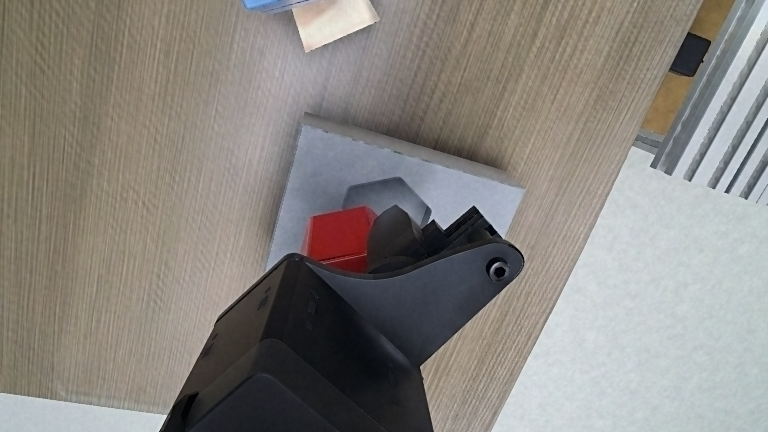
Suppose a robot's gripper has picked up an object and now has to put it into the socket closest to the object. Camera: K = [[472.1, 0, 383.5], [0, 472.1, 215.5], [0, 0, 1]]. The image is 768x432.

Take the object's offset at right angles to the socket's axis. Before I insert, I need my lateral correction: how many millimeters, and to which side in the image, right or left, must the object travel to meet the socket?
16.1 mm, right
